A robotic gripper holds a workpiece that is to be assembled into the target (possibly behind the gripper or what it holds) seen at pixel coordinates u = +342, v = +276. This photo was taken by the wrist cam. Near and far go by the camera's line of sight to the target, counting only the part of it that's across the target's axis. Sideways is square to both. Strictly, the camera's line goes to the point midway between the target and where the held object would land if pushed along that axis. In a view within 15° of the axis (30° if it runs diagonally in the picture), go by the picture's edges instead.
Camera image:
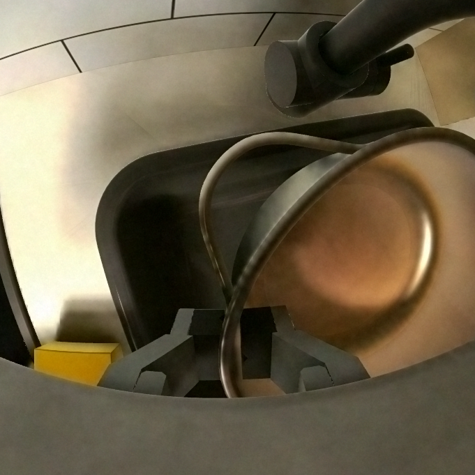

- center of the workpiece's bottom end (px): (345, 266)
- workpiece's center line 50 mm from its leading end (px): (408, 322)
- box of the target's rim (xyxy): [100, 116, 453, 438]
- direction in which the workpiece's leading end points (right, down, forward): [-0.06, -0.07, 1.00]
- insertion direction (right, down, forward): [-0.20, 0.10, 0.97]
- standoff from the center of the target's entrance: 26.4 mm
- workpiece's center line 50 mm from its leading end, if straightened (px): (428, 293)
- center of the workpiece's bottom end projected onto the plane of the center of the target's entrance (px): (317, 256)

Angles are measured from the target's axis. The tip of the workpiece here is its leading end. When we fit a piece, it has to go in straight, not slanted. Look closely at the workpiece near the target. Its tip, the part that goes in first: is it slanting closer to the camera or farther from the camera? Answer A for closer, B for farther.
B

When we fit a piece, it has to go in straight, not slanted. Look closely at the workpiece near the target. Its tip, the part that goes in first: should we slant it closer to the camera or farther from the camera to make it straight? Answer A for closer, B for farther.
A

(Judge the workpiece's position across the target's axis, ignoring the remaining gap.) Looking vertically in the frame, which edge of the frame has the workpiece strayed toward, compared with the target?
The top edge

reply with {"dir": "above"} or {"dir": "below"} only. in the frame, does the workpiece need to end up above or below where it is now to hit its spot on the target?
{"dir": "below"}

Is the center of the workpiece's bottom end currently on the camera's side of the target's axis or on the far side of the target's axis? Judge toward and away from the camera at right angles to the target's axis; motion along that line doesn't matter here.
camera's side

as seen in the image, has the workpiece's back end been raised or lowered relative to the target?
it's been lowered.

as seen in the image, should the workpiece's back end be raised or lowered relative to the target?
it should be raised.
